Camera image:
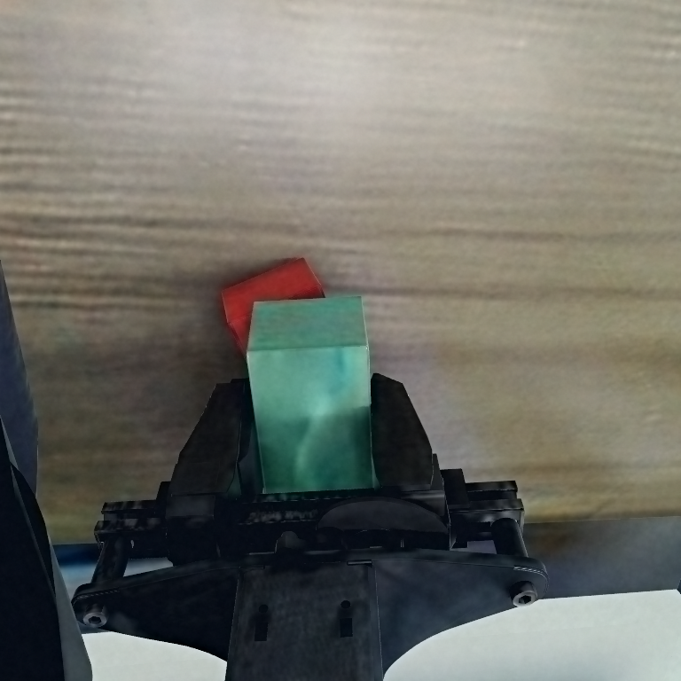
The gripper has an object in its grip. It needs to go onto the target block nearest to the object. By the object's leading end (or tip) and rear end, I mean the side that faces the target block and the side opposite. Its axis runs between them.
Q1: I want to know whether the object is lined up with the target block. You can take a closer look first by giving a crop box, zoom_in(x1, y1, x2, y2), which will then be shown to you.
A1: zoom_in(80, 130, 500, 550)
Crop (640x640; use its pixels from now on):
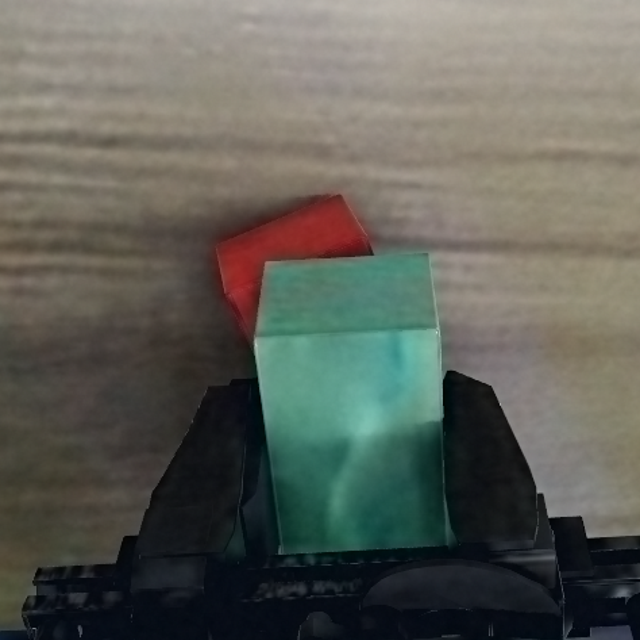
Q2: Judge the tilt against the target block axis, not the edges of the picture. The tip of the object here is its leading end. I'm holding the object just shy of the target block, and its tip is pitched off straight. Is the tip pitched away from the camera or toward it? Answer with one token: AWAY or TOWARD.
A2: TOWARD
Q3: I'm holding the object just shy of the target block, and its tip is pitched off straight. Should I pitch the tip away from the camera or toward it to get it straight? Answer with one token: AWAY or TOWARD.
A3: AWAY
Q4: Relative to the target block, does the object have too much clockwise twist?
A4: Yes.
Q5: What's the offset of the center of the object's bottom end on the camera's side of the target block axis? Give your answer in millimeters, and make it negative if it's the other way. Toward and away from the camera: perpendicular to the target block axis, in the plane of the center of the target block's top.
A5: 2.7
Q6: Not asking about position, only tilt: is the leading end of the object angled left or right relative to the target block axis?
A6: right
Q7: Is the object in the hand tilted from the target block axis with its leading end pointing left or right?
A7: right
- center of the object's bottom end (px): (358, 394)
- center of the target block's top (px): (351, 390)
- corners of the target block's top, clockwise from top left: (223, 294), (367, 232), (464, 476), (337, 532)
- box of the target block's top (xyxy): [223, 232, 464, 532]
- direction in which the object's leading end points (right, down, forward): [-0.03, -0.48, 0.88]
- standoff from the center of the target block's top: 7.7 mm
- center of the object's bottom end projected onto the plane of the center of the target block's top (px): (351, 377)
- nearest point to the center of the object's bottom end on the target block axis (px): (358, 407)
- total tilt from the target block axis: 12°
